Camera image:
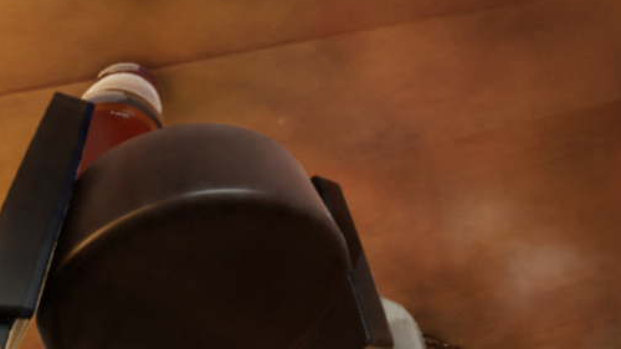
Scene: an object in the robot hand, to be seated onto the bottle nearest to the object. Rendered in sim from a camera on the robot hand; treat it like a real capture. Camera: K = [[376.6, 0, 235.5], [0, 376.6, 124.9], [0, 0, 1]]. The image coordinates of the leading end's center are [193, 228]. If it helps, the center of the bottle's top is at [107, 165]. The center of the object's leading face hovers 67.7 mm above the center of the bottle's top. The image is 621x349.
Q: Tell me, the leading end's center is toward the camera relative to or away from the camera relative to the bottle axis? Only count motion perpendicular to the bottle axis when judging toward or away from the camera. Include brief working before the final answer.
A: Leading end at [193, 228], bottle at [107, 165]
Gap along the axis ≈ 67.7 mm
Pushed straight on, it lands at [177, 125]
Its miss has a component of 46.5 px toward the camera
Scale that way ≈ 2.54 px/mm
Offset = 46.5 / 2.54 = 18.3 mm
Answer: Toward
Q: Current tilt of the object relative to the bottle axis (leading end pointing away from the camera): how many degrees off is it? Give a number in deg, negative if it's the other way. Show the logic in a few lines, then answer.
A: If it were straight, the object would be seen about 33° from end-on
It's seen about 46° from end-on
Its tail end leans 46 - 33 = 13° away from the camera, so its leading end points toward the camera
Answer: -13
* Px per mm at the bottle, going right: 2.9
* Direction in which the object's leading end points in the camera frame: [-0.21, -0.50, 0.84]
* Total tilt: 13°
